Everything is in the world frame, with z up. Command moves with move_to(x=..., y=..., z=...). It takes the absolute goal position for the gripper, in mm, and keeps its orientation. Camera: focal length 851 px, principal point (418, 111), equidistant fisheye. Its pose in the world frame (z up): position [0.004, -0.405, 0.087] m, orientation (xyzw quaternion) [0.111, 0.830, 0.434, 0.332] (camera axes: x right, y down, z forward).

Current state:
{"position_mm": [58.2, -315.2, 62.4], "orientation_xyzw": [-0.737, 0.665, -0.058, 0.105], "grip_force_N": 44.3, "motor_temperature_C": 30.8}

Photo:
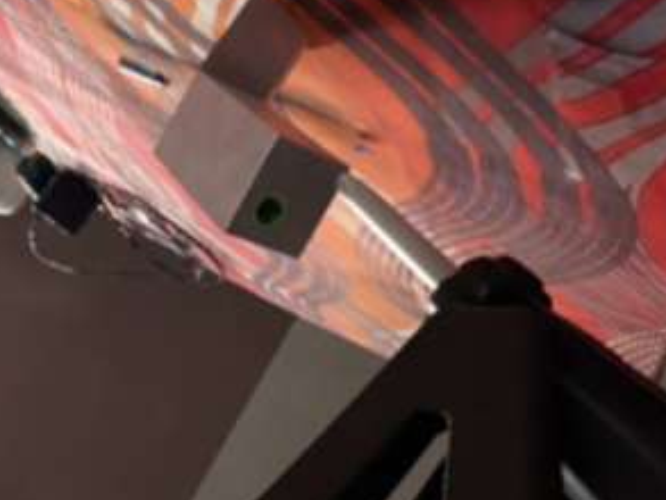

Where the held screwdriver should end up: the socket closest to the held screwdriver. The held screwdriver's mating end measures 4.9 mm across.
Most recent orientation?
[-0.737, 0.665, -0.058, 0.105]
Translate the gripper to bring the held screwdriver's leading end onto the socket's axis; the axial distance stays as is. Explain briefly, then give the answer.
Now at [58.2, -315.2, 62.4]
Move by [4.0, 3.4, 12.4]
x: 58.2 + 4.0 = 62.2
y: -315.2 + 3.4 = -311.8
z: 62.4 + 12.4 = 74.8
Answer: move_to(x=62.2, y=-311.8, z=74.8)
